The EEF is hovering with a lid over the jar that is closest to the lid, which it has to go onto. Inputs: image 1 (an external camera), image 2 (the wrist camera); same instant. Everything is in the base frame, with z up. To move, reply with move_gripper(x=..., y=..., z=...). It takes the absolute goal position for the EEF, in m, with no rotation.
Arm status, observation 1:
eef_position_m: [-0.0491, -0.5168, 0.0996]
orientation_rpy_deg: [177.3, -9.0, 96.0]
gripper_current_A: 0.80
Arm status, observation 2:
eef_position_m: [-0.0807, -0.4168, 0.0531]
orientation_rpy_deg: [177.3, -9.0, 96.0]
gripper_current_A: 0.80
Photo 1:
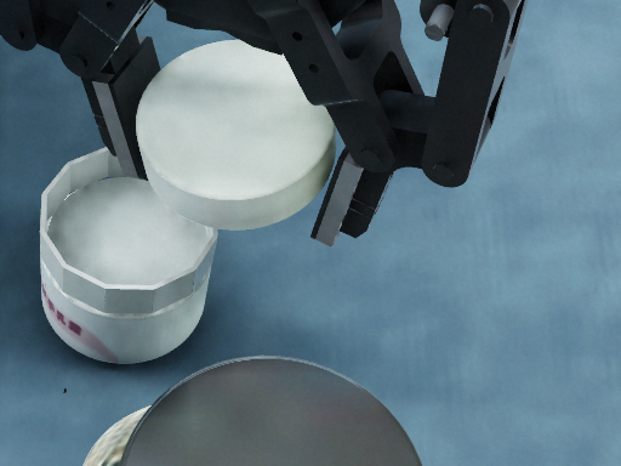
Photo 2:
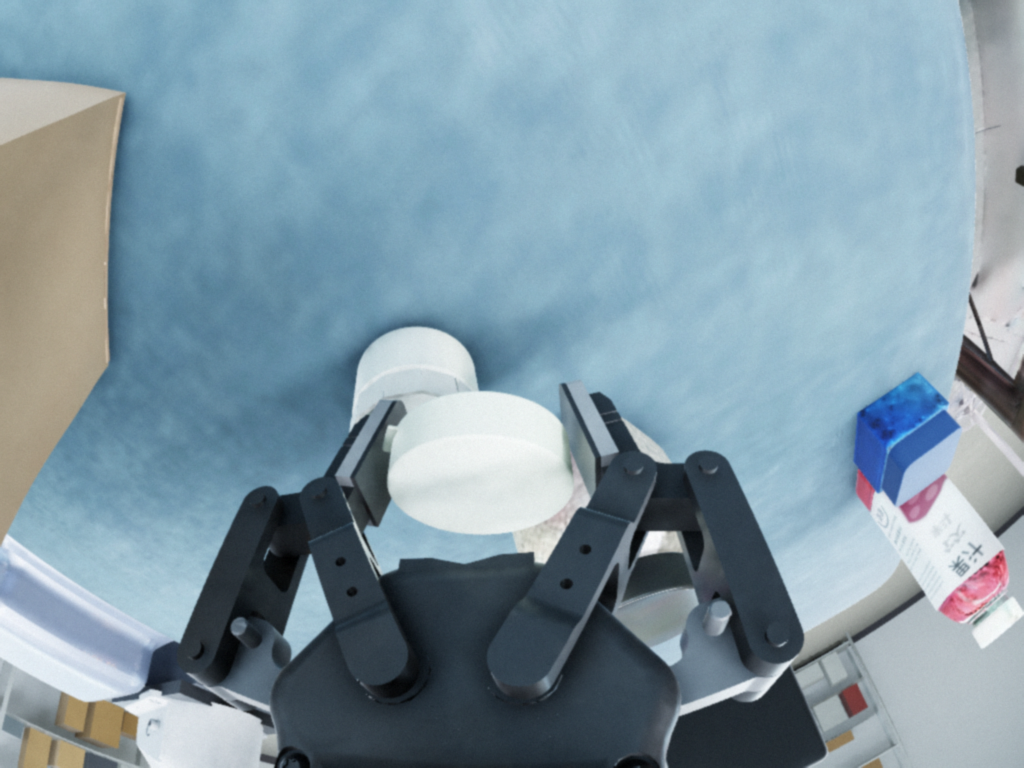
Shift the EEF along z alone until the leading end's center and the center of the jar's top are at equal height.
move_gripper(x=-0.0807, y=-0.4168, z=0.0272)
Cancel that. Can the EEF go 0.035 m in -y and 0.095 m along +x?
move_gripper(x=0.0143, y=-0.4518, z=0.0531)
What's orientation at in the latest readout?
[177.3, -9.0, 96.0]
